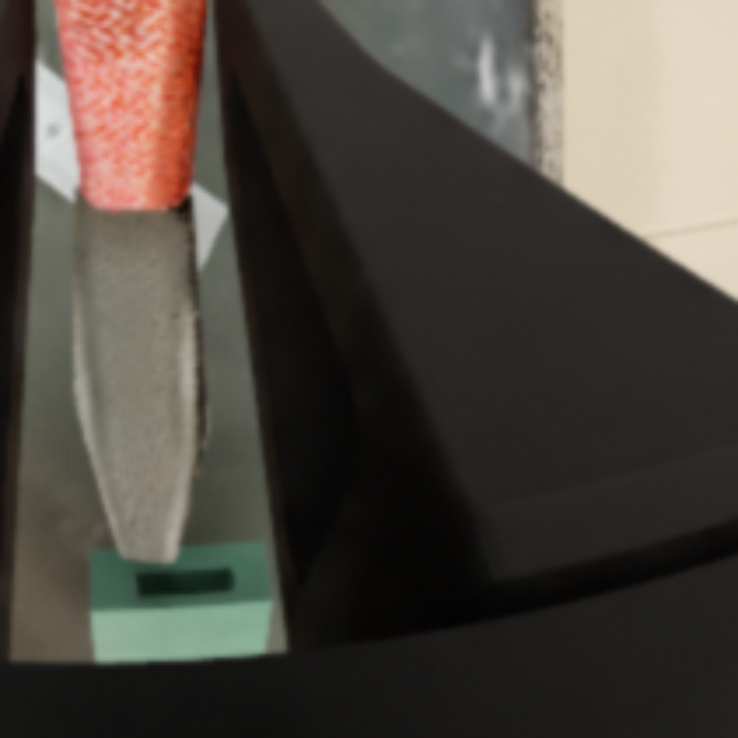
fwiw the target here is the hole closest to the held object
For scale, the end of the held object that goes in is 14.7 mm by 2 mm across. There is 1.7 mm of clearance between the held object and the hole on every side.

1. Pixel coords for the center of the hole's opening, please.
[184, 583]
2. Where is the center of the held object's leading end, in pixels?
[147, 559]
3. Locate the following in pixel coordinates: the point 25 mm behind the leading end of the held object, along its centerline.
[145, 493]
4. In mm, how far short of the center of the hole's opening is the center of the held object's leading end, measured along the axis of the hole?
16.1 mm
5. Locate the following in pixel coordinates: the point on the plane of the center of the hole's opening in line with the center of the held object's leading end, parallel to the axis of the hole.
[148, 598]
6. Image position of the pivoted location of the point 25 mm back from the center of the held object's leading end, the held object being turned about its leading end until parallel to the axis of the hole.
[145, 486]
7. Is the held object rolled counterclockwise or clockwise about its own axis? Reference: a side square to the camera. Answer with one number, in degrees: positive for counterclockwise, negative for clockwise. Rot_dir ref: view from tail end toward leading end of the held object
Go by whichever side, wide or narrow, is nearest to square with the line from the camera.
-11.4
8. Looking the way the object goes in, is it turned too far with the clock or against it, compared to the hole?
With it
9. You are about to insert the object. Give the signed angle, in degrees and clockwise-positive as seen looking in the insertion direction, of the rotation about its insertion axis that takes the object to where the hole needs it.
-12.7°
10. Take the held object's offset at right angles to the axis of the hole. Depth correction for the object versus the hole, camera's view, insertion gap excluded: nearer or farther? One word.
farther
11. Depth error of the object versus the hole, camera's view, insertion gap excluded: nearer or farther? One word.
nearer
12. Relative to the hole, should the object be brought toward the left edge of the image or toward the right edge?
It should be brought toward the right edge.
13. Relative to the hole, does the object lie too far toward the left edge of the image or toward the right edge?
It lies too far toward the left edge.
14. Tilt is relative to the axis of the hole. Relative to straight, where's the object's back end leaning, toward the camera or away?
It's leaning toward the camera.
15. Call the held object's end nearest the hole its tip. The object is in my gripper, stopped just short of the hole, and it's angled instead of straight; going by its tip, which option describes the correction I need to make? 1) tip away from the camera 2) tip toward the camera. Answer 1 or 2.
2
